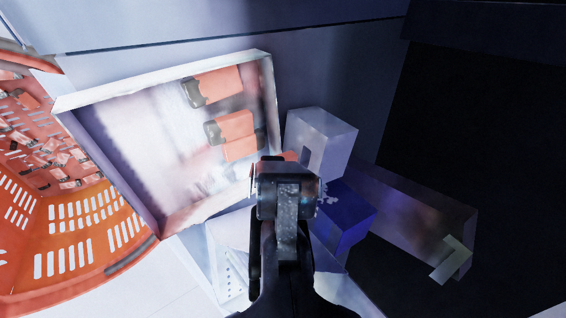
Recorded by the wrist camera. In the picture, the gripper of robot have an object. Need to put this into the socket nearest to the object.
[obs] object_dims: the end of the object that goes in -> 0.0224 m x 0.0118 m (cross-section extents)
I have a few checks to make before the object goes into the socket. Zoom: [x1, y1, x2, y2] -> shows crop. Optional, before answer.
[250, 110, 350, 210]
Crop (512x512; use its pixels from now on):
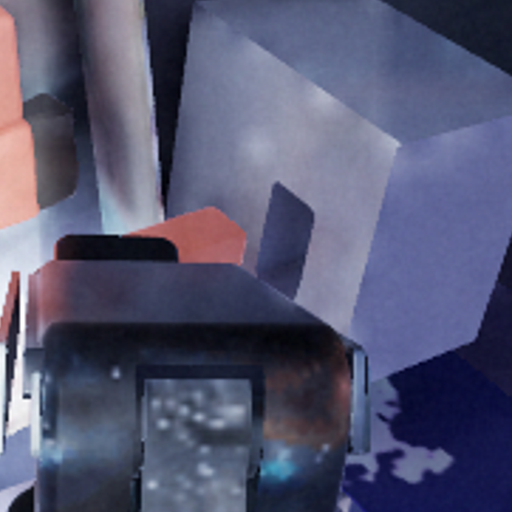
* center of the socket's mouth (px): (283, 245)
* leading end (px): (224, 262)
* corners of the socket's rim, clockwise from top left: (273, 177), (316, 212), (294, 311), (254, 274)
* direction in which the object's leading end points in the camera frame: [0.79, -0.27, 0.54]
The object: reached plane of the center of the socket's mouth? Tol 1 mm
no
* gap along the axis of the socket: 12.4 mm
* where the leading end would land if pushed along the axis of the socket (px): (273, 247)
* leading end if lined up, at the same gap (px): (234, 260)
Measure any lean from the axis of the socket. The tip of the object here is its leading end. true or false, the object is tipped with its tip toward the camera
false
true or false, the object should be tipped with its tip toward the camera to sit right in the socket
true
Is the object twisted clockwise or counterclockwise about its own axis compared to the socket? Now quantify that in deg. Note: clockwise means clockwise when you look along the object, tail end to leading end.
0°
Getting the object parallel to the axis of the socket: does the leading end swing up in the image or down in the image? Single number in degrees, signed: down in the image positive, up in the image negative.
3
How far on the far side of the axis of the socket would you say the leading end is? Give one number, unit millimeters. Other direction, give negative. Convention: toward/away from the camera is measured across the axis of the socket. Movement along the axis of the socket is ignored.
3.7
